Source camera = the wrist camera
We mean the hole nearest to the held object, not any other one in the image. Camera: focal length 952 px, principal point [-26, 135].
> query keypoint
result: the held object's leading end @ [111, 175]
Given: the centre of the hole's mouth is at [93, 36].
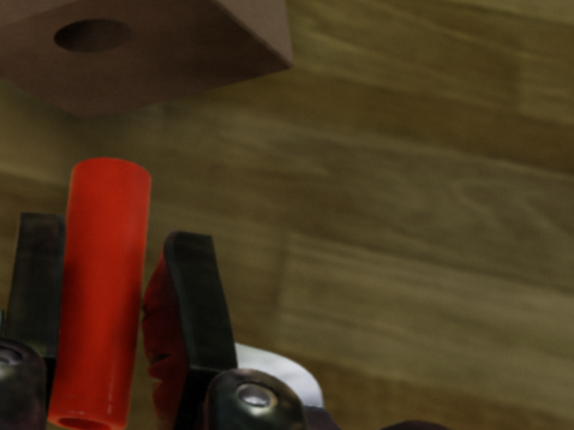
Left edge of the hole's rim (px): [53, 39]
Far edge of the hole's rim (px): [94, 52]
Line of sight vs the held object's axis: 64 deg
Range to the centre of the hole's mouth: 18.5 cm
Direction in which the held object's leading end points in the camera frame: [0.16, -0.88, 0.45]
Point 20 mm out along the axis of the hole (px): [99, 134]
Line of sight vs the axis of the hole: 65 deg
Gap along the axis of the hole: 0.0278 m
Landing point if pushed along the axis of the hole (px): [101, 36]

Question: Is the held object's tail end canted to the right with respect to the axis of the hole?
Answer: No

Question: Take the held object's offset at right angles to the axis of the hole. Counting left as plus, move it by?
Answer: 1.6 mm

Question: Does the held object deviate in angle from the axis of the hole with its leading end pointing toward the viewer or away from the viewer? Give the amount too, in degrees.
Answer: Away, 10 deg
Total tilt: 13 deg
